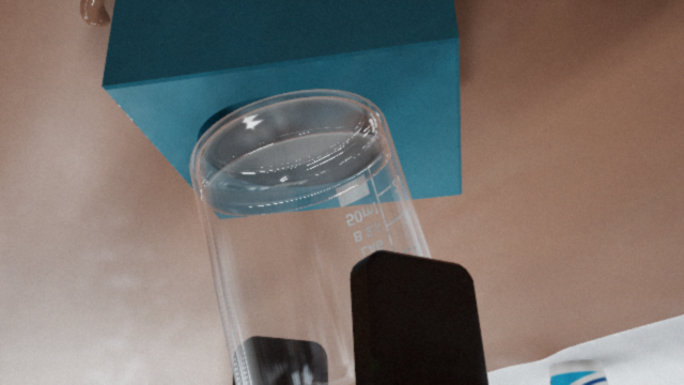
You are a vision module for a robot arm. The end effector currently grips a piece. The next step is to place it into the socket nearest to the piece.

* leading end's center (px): [285, 132]
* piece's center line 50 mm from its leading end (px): [346, 359]
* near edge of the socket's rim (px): [291, 95]
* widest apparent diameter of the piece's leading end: 186 px
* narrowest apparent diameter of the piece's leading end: 79 px
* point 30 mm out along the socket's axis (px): [290, 263]
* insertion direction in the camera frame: [-0.03, -0.90, 0.43]
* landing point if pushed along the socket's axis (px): [285, 112]
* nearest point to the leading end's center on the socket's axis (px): [290, 166]
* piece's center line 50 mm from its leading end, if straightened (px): [284, 365]

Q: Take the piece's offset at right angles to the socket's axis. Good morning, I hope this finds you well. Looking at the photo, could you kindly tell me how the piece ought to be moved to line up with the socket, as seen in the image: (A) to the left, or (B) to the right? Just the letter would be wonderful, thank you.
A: B

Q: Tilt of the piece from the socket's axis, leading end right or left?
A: left

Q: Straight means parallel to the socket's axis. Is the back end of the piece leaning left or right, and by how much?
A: Right, 14°

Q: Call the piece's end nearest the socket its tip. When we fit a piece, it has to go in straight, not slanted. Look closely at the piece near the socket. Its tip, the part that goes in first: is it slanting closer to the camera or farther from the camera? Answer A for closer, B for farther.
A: A

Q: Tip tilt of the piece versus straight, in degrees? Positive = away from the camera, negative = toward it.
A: -5°

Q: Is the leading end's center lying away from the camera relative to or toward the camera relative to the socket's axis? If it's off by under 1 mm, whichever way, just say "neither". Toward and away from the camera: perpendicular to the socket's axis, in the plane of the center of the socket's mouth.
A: toward
